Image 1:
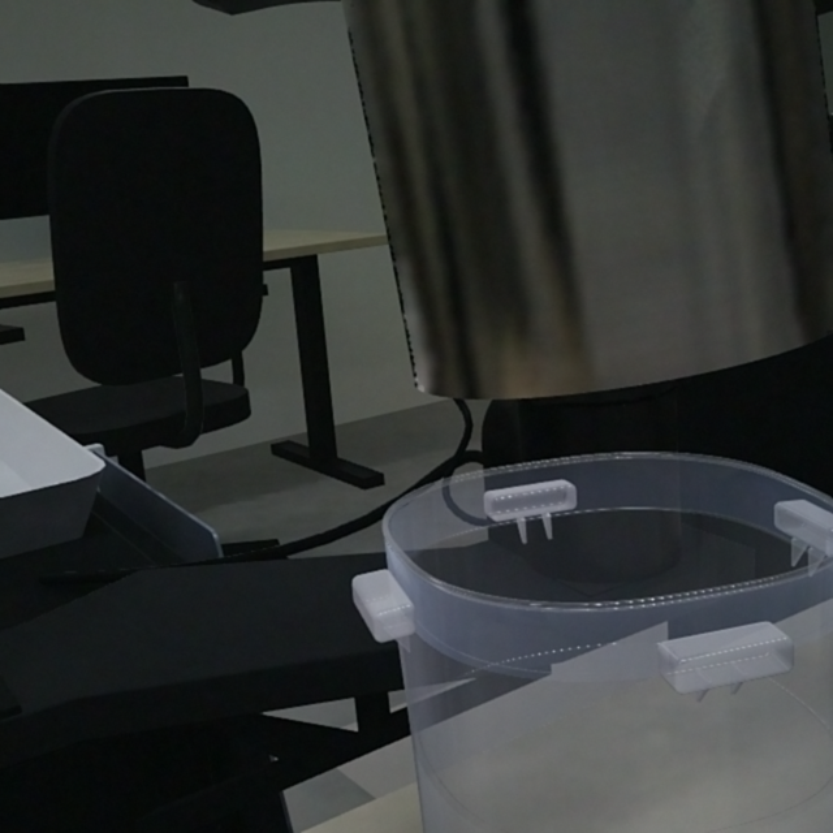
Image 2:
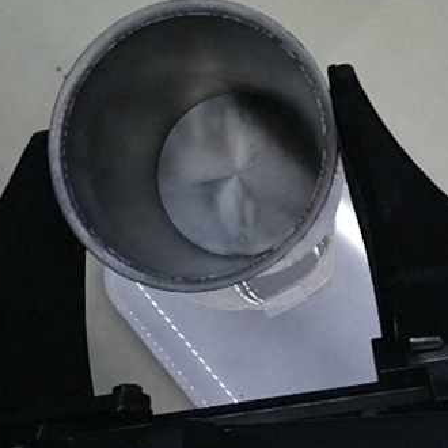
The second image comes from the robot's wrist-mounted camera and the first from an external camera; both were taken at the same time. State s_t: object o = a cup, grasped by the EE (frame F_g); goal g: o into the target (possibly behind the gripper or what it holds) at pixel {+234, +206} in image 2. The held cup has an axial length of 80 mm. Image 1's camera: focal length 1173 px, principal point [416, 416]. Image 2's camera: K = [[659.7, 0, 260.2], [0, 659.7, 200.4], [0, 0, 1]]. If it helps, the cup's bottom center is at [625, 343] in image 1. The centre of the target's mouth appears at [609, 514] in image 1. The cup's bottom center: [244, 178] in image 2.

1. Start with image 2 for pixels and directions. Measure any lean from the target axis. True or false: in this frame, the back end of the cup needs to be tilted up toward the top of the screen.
True
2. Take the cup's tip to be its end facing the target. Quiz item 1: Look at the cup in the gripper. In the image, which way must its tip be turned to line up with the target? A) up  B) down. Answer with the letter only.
B
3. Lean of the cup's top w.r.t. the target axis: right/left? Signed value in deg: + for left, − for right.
1
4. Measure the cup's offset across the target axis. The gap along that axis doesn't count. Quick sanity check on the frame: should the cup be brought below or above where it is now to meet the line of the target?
Below
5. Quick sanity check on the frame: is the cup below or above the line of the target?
Above
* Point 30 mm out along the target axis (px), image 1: [602, 346]
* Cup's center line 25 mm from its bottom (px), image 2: [231, 169]
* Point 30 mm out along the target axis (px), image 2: [220, 191]
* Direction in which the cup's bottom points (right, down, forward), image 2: [0.14, 0.07, 0.99]
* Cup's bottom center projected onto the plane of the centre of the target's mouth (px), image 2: [256, 195]
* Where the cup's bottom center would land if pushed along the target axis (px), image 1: [633, 531]
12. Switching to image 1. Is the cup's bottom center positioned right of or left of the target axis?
Right
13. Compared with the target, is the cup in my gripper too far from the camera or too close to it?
It's too close to the camera.
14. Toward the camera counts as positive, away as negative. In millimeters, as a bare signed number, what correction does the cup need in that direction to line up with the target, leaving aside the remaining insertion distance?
-9.0
